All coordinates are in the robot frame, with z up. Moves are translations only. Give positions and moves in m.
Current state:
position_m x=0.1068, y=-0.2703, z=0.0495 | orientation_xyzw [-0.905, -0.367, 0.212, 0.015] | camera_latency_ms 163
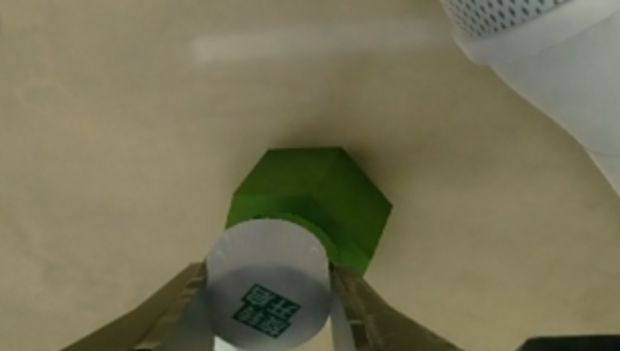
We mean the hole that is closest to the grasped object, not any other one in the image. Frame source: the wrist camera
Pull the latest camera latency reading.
163 ms

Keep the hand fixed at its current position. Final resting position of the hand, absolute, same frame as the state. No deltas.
x=0.1068, y=-0.2703, z=0.0495
